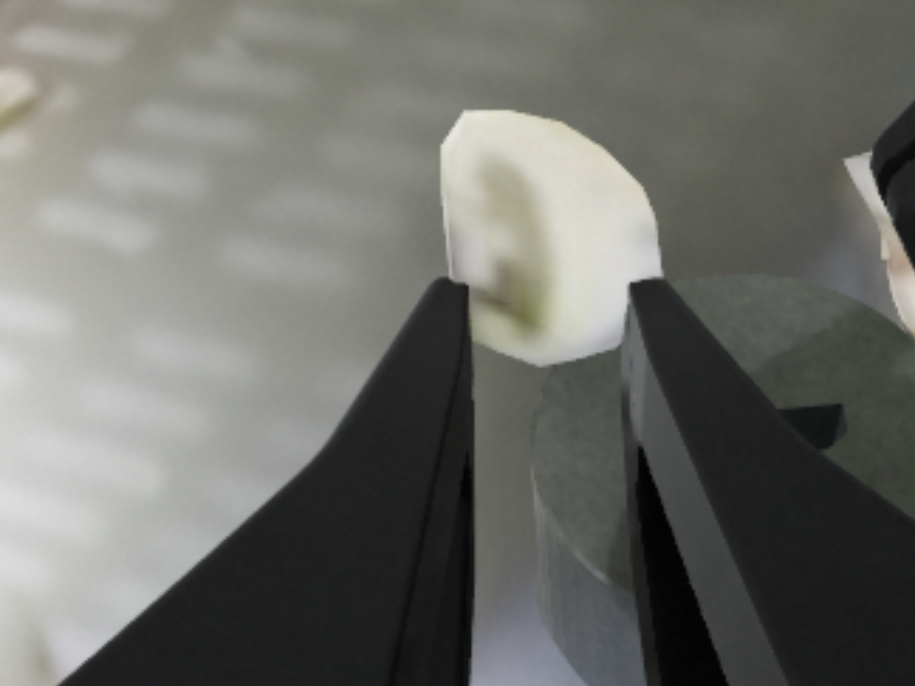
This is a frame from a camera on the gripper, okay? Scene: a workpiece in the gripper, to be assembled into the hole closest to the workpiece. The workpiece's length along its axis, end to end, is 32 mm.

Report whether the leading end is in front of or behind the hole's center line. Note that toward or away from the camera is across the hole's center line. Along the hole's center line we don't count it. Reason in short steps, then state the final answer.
Leading end at [572, 356], hole at [751, 434]
Gap along the axis ≈ 29.6 mm
Pushed straight in, it lands at [578, 518]
Its miss has a component of 93.8 px toward the viewer
Scale that way ≈ 7.57 px/mm
Offset = 93.8 / 7.57 = 12.4 mm
Answer: In front

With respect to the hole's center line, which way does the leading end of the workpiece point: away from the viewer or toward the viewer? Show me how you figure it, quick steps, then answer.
Leading end at [572, 356]
30 mm back along its center line: [517, 124]
If it were straight, that would be at [565, 112]
The difference has a component of 12.1 px toward the viewer
At about 9.22 px/mm, that's 12.1 / 9.22 = 1.3 mm
Its rear end leans asin(1.3 / 30) = 2° that way, so its leading end points away from the viewer
Answer: Away

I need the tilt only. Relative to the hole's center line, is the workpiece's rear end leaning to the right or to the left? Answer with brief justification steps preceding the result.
Leading end at [572, 356]
30 mm back along its center line: [517, 124]
If it were straight, that would be at [565, 112]
The difference has a component of 45.7 px to the left
At about 13.43 px/mm, that's 45.7 / 13.43 = 3.4 mm
Its rear end leans asin(3.4 / 30) = 7° that way, so its leading end points to the right
Answer: Left
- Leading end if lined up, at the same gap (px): [775, 264]
